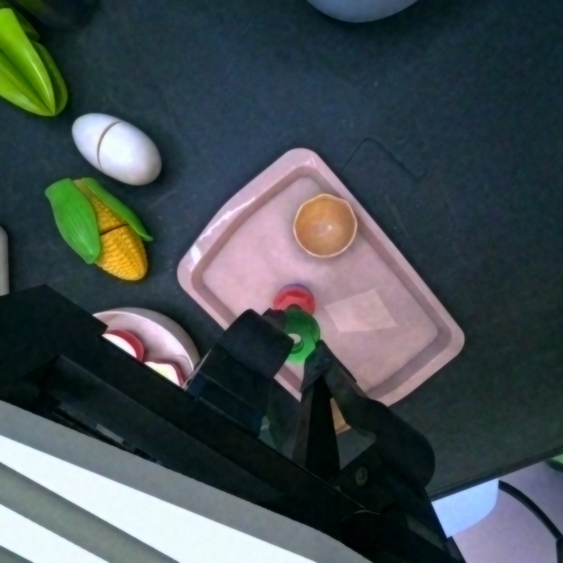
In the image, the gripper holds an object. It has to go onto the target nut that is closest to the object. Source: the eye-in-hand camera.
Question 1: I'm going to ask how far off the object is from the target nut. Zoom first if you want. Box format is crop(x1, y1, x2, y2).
crop(240, 260, 350, 370)
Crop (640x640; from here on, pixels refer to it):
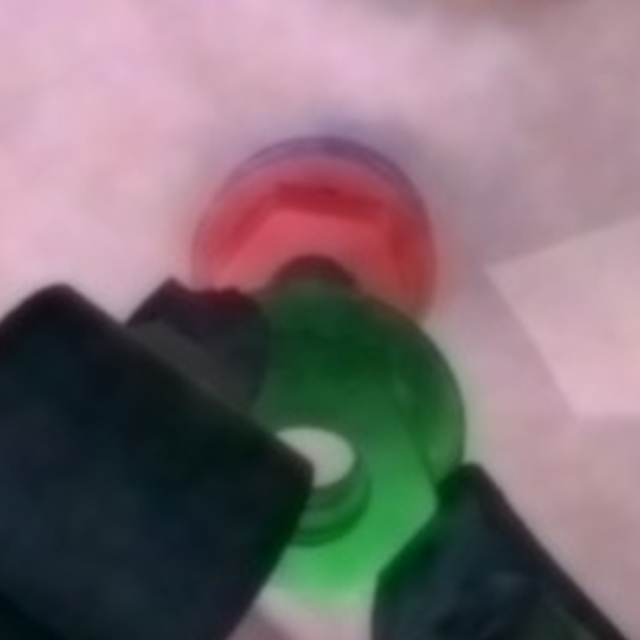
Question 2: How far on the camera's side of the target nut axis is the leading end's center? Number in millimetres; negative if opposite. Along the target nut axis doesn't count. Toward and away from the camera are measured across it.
-1.9
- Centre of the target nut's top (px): (314, 302)
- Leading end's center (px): (305, 427)
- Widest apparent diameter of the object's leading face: 317 px
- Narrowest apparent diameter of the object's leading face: 286 px
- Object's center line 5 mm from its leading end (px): (305, 449)
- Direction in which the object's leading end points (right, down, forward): [0.05, -0.26, 0.97]
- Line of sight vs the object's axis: 27.1°
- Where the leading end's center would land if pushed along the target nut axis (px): (305, 315)
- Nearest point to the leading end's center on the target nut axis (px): (315, 411)
